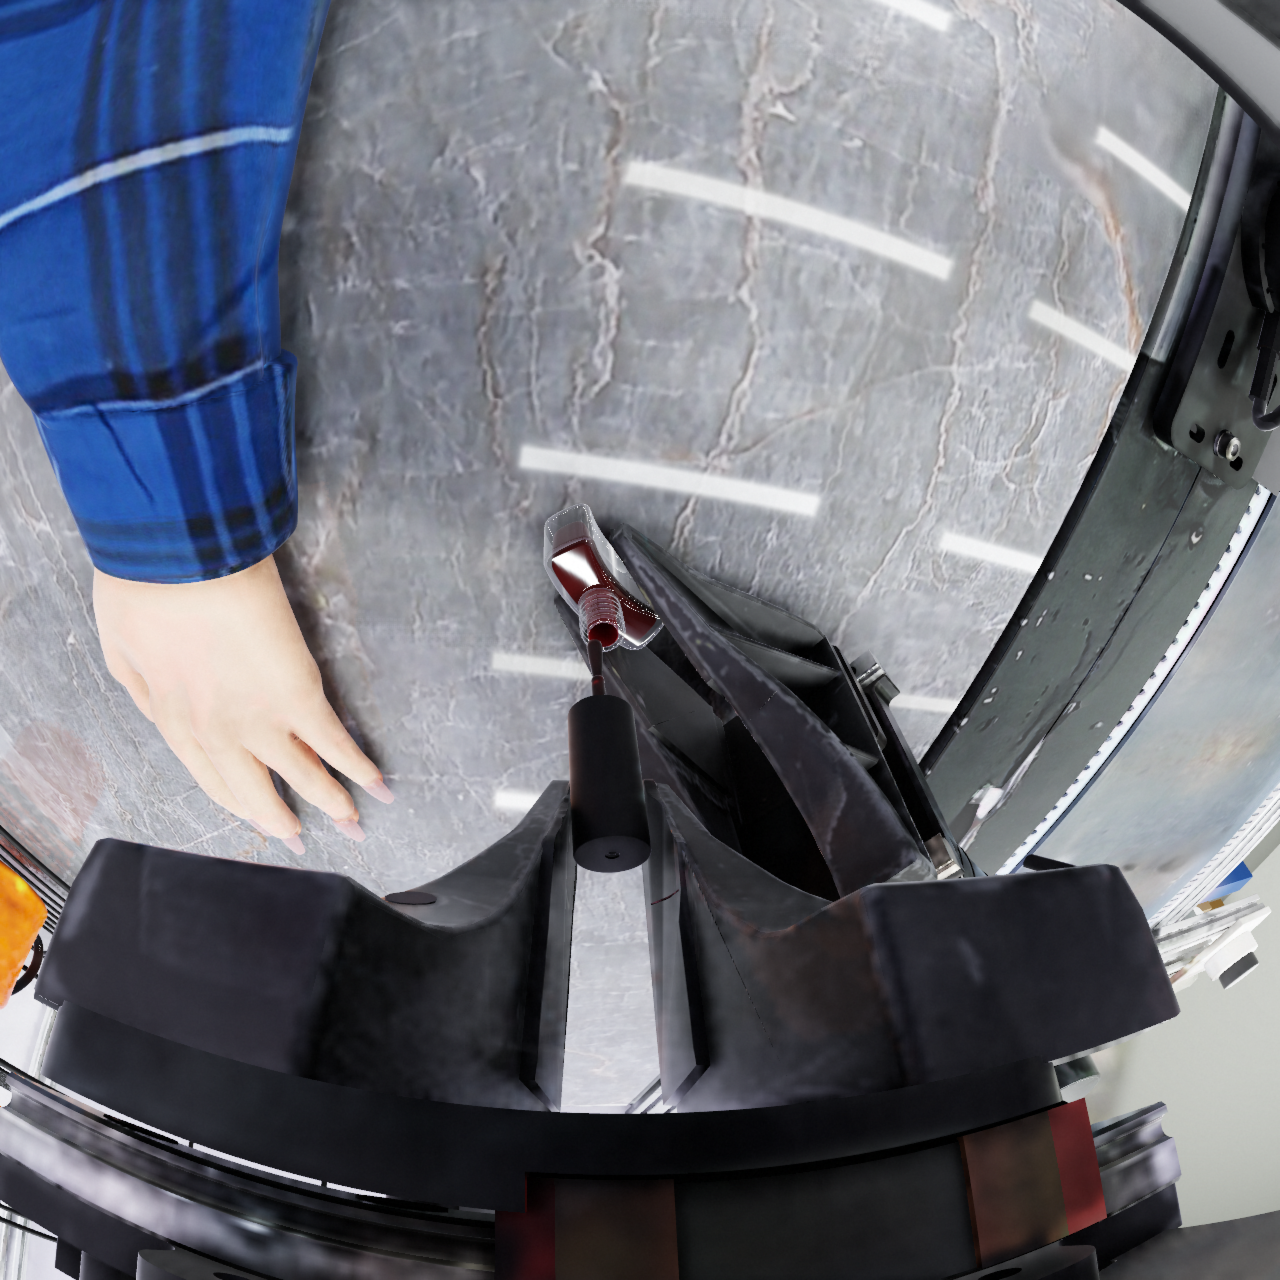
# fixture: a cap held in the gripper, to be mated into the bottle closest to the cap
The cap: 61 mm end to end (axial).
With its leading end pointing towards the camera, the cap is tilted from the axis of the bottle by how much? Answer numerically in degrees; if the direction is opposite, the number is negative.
6
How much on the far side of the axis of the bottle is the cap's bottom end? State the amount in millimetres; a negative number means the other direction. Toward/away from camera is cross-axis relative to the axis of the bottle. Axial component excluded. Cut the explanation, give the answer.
0
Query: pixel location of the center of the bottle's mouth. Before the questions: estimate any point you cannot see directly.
[603, 635]
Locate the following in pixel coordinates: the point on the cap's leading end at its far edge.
[594, 648]
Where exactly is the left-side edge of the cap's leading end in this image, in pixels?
[586, 643]
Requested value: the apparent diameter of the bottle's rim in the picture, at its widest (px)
29 px
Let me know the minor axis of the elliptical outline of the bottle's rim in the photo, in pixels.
23 px
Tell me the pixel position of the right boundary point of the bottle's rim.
[617, 634]
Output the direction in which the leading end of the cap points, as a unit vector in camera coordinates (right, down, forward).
[-0.10, -0.66, 0.74]
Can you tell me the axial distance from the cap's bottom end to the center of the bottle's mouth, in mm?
3 mm
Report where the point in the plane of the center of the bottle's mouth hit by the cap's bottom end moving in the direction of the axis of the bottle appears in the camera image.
[593, 635]
